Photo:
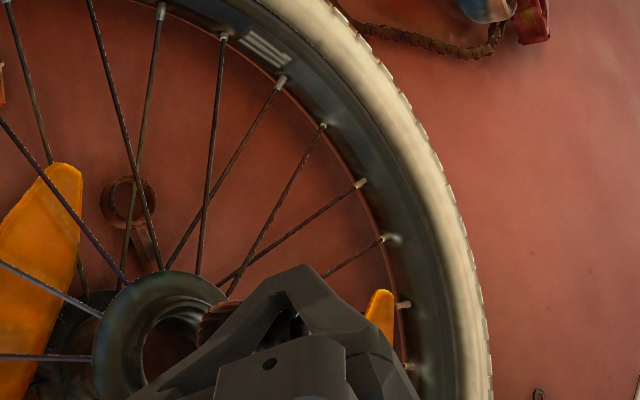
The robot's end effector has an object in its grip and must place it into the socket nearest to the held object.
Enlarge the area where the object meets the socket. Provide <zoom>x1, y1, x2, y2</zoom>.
<zoom>20, 40, 380, 400</zoom>
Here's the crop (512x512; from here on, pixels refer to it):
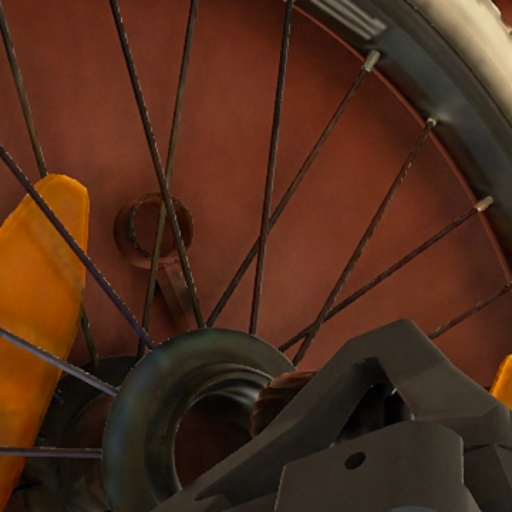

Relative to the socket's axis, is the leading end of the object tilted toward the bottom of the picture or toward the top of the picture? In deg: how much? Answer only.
Down, 0.2°

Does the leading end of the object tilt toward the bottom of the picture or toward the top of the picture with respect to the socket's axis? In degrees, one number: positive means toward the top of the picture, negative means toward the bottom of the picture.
-0.2

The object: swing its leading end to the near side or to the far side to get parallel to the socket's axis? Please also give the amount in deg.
Far side, 15.9°

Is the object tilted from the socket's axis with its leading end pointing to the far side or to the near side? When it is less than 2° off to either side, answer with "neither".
Near side

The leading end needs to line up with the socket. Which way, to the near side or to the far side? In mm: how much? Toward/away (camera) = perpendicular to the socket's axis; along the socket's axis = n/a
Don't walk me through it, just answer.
Far side, 7.4 mm

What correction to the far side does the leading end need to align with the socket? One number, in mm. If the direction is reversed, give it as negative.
7.4

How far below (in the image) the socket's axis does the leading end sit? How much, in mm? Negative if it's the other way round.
-2.9

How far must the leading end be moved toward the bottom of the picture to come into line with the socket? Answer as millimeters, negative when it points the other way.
2.9

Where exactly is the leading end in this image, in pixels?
(283, 431)

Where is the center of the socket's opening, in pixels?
(242, 449)

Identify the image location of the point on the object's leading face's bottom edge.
(288, 488)

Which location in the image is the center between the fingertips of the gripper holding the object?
(407, 379)

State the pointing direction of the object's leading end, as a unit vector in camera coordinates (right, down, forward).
[-0.83, 0.19, 0.52]

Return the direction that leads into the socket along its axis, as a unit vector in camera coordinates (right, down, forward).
[-0.65, 0.21, 0.73]

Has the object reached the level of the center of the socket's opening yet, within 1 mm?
No

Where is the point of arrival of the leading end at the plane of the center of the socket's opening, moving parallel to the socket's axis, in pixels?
(212, 440)
